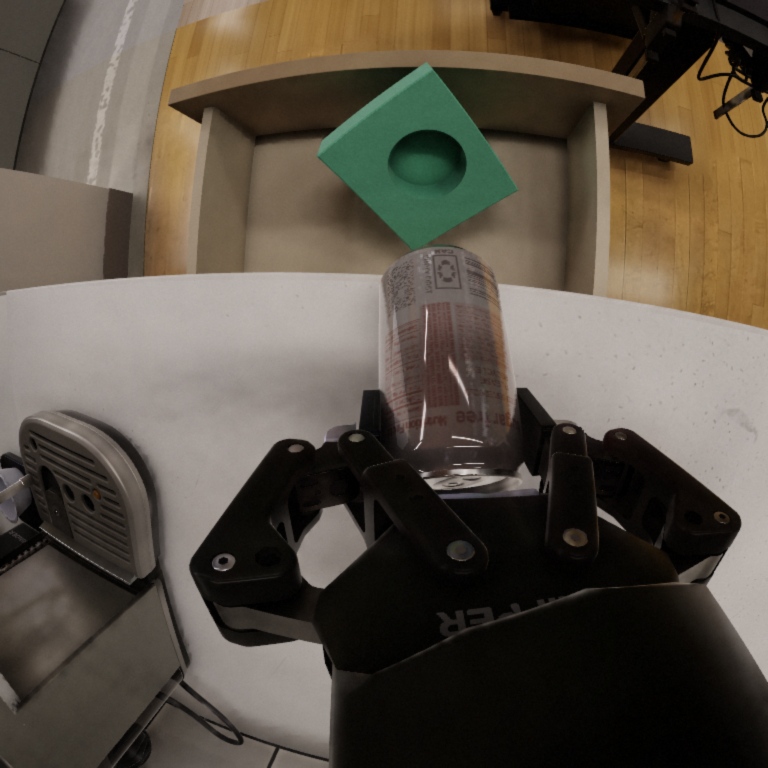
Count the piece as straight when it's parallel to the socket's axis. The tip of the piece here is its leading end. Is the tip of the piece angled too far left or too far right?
Too far right
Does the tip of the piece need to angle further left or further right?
Further left
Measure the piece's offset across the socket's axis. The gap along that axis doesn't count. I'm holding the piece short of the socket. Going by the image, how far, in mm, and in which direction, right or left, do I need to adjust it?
9.4 mm, right
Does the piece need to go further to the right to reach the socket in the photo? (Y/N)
Y
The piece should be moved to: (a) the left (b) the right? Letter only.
b
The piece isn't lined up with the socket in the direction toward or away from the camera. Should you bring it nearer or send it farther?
Nearer
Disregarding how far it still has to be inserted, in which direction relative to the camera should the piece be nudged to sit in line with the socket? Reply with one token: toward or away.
toward
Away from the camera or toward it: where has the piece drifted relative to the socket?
Away from it
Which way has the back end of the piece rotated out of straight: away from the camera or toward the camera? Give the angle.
Away from the camera, 10°
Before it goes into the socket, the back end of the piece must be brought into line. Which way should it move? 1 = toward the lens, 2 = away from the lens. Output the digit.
1
